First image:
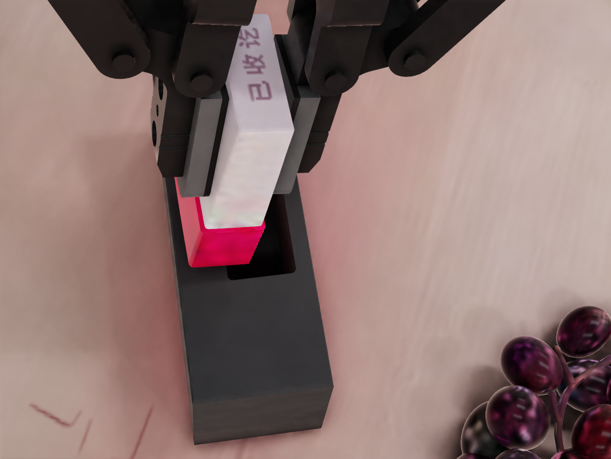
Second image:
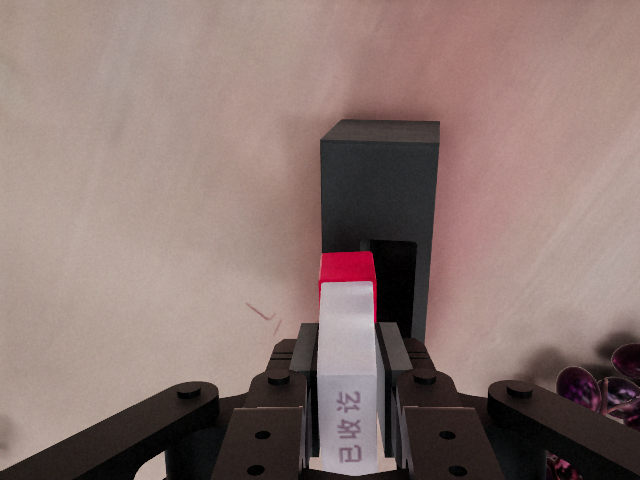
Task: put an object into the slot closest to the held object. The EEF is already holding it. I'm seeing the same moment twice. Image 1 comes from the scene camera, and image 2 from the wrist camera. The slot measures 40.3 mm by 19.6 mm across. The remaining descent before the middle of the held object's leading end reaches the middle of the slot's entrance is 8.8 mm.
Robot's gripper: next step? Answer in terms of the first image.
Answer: Swing the object's rear end 9.5° left and 2.7° closer to the camera, pivoting on its leading end. Shift the object 12 mm right and 3 mm farther from the camera. Then push it straight in.
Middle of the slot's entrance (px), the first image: (252, 213)
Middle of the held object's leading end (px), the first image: (209, 205)
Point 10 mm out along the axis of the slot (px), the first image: (253, 197)
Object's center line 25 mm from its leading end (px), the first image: (225, 160)
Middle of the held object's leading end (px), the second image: (347, 301)
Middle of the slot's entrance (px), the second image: (386, 291)
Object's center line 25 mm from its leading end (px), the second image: (348, 340)
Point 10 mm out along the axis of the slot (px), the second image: (383, 305)
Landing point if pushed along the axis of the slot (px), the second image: (351, 289)
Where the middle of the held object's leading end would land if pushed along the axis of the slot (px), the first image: (209, 219)
